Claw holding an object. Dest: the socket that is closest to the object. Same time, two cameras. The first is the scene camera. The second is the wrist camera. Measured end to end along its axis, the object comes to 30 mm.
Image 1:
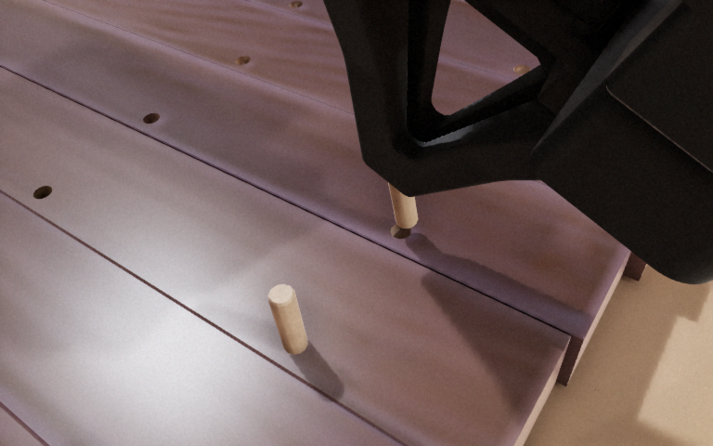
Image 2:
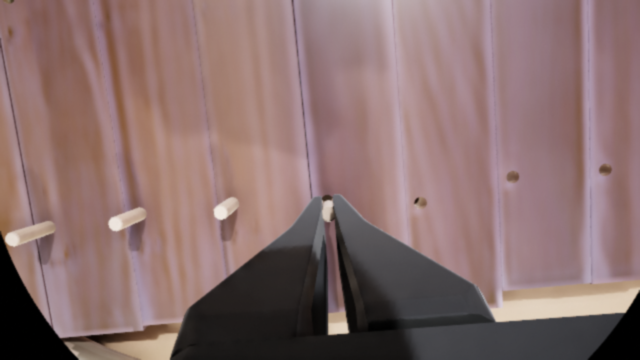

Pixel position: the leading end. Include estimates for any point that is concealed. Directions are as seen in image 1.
(407, 221)

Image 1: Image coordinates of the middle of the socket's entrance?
(401, 230)

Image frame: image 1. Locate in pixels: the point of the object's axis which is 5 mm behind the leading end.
(404, 207)

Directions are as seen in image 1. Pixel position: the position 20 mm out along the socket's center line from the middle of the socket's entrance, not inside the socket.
(398, 174)

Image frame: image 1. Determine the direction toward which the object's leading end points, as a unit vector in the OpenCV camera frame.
[0.18, 0.69, 0.70]

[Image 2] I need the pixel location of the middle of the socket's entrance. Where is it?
(327, 201)

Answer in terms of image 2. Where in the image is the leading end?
(328, 206)

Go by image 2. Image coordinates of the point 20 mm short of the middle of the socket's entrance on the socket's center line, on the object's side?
(328, 210)

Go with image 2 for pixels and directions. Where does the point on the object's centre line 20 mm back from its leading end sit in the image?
(328, 211)

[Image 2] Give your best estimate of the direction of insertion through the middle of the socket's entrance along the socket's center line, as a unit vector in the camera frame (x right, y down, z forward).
[0.00, -0.11, 0.99]

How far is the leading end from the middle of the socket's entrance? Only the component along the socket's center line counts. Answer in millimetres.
4 mm

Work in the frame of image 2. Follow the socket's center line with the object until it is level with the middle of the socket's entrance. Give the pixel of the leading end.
(328, 204)

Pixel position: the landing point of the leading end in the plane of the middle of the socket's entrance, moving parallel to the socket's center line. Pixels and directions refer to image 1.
(407, 232)

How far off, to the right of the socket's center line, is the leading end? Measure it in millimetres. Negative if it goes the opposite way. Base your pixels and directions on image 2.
0

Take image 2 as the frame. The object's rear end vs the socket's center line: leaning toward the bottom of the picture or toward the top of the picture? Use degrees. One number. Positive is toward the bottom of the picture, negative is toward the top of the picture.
-6

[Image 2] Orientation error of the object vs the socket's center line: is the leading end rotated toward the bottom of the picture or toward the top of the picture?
down

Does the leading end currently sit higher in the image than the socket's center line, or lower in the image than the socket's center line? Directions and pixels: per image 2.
lower

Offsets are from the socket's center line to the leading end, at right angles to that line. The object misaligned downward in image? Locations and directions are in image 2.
Yes
